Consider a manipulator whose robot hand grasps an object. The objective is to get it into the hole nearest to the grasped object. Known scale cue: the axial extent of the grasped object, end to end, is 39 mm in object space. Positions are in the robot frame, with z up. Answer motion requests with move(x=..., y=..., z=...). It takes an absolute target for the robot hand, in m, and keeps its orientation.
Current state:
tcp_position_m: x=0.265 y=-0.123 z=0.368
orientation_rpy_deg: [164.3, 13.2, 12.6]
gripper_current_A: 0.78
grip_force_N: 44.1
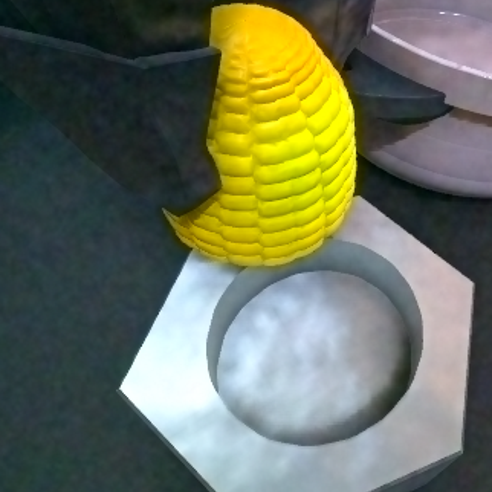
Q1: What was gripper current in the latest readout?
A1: 0.78 A
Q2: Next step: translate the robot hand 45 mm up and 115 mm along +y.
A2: move(x=0.265, y=-0.008, z=0.413)
